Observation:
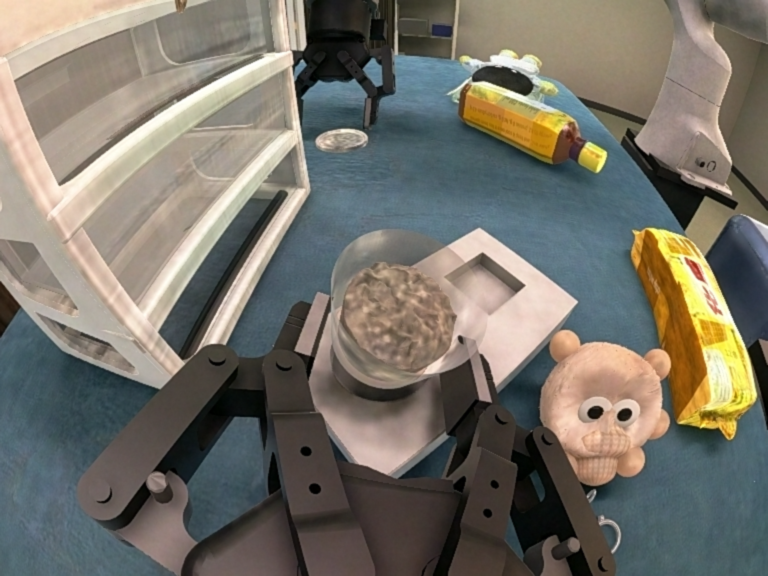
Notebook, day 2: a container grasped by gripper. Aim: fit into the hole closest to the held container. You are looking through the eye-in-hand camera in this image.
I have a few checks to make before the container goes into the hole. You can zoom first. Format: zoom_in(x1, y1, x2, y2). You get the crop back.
zoom_in(260, 180, 490, 410)
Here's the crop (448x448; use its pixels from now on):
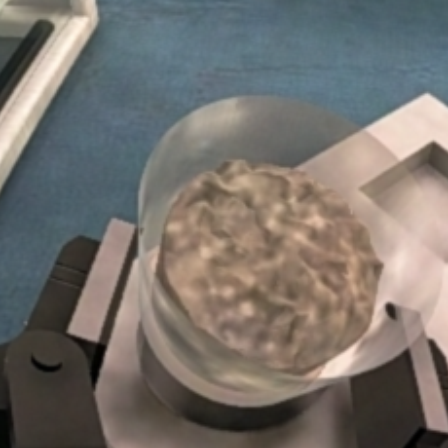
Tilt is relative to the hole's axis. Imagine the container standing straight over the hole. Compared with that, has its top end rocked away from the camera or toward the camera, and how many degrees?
Toward the camera, 8 degrees.
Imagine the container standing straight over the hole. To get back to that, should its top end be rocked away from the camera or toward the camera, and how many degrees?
Away from the camera, 8 degrees.
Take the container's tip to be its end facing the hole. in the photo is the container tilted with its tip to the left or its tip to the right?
left
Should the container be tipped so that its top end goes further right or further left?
left
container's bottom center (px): [239, 309]
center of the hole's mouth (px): [238, 336]
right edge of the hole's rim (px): [340, 337]
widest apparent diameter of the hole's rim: 205 px
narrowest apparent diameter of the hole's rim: 175 px
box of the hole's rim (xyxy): [136, 255, 341, 431]
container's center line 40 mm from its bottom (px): [301, 221]
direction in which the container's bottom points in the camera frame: [-0.28, 0.52, 0.80]
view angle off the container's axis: 29°
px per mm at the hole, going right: 4.0
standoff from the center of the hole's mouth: 12.9 mm
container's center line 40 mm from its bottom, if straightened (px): [241, 191]
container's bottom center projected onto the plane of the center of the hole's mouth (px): [239, 337]
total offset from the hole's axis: 0.3 mm
